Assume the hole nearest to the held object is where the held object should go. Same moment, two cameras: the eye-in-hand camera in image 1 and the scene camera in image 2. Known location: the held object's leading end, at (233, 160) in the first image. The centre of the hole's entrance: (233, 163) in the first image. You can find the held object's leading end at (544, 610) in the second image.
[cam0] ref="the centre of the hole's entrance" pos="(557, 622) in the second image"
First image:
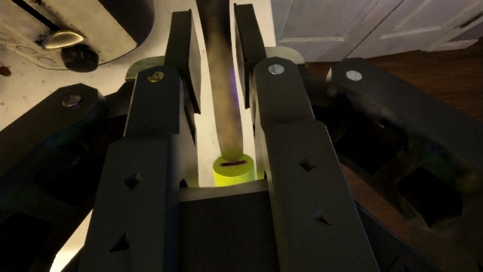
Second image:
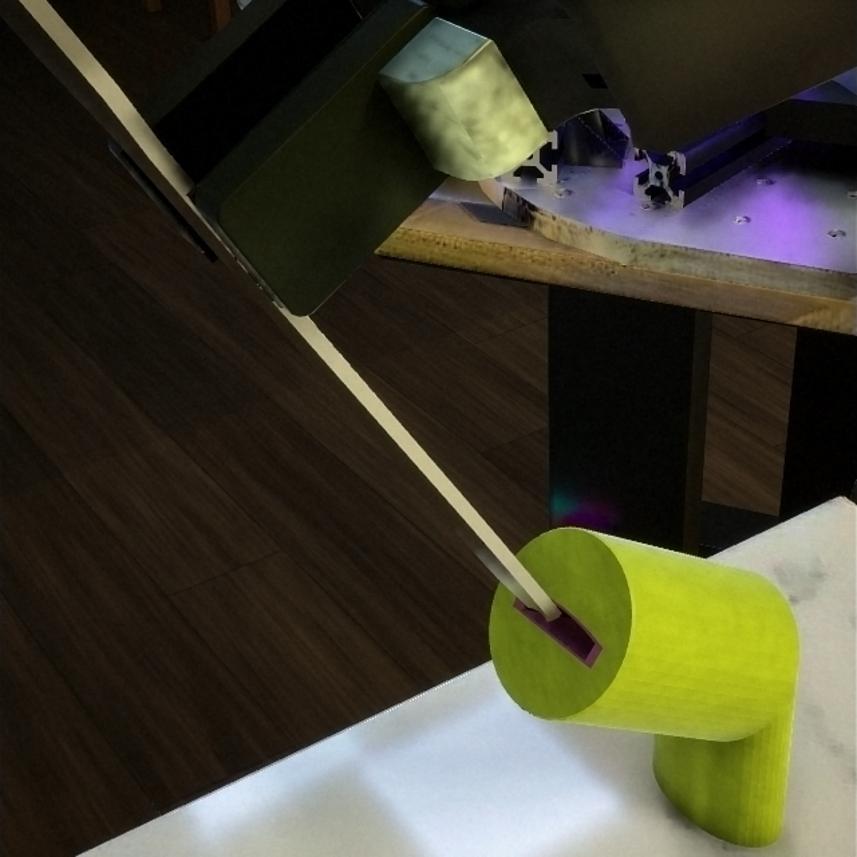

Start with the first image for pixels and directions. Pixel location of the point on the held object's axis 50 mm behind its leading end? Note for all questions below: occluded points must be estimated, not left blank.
(227, 119)
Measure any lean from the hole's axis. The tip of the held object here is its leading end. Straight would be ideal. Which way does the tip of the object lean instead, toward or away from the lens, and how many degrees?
Away from the lens, 25.3°
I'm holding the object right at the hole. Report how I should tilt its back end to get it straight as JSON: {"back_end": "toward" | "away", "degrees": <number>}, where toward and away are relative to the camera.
{"back_end": "away", "degrees": 25.3}
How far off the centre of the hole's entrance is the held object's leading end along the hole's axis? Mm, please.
4.3 mm
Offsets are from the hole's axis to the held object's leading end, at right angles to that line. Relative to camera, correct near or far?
Far
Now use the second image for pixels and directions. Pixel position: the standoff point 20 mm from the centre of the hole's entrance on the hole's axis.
(477, 607)
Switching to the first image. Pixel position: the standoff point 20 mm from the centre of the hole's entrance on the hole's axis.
(230, 142)
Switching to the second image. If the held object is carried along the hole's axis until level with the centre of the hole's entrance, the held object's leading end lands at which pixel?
(561, 613)
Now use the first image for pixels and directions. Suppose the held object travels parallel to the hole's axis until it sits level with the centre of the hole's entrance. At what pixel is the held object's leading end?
(233, 164)
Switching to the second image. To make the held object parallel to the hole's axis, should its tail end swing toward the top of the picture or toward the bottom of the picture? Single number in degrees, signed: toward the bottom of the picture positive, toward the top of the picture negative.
+23.1
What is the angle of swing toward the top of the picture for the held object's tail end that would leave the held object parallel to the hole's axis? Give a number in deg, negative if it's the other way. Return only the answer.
-23.1
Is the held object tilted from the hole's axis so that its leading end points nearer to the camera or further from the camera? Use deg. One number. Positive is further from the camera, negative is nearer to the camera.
+10.7
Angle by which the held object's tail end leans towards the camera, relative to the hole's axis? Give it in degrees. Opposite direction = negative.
+10.7
